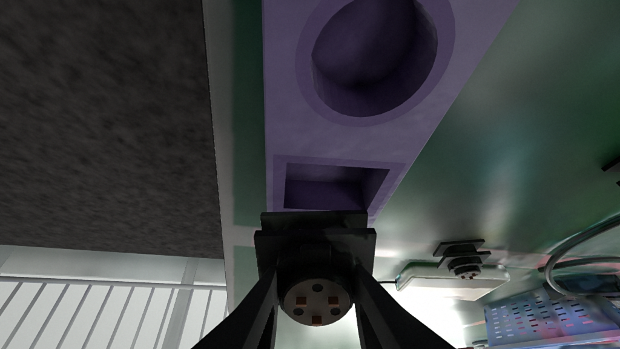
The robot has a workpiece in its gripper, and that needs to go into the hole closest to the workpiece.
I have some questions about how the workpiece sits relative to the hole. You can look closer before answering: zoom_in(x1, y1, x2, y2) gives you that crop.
zoom_in(180, 69, 460, 349)
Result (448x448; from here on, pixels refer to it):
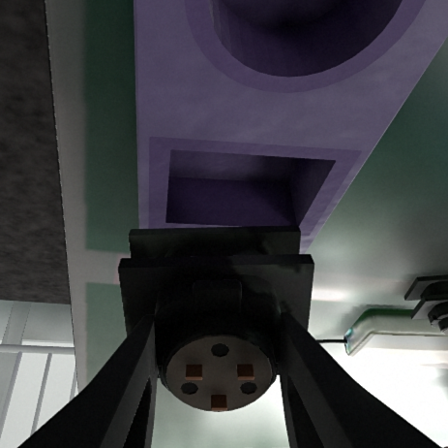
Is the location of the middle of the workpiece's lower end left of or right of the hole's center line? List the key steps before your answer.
Leading end at [215, 280], hole at [242, 194]
Gap along the axis ≈ 29.0 mm
Pushed straight in, it lands at [212, 206]
Its miss has a component of 31.1 px left
Scale that way ≈ 2.72 px/mm
Offset = 31.1 / 2.72 = 11.4 mm
Final answer: Left
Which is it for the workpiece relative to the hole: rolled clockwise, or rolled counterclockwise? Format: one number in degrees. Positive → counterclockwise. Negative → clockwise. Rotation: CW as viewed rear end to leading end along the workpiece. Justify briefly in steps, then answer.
Across its leading end, its midline runs from [136, 282] to [294, 278]
Matched to the hole, that would run from [135, 273] to [293, 287]
So it's rolled about 8° counterclockwise
Final answer: +8
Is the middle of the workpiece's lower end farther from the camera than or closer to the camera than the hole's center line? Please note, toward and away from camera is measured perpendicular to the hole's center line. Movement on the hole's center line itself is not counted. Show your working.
Leading end at [215, 280], hole at [242, 194]
Gap along the axis ≈ 29.0 mm
Pushed straight in, it lands at [212, 206]
Its miss has a component of 10.4 px farther from the camera
Scale that way ≈ 1.56 px/mm
Offset = 10.4 / 1.56 = 6.7 mm
Final answer: Farther
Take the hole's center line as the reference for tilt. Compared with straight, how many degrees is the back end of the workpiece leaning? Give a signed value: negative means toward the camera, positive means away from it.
-27°
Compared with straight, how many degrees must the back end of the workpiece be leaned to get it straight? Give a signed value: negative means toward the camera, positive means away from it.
+27°
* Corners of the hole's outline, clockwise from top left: [170, 149], [336, 160], [297, 228], [165, 223]
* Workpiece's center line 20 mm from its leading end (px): [217, 327]
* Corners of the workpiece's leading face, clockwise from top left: [129, 228], [298, 224], [290, 326], [141, 330]
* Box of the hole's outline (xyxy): [165, 149, 336, 228]
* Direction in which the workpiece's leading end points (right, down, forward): [-0.01, -0.39, 0.92]
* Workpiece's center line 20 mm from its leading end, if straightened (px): [217, 345]
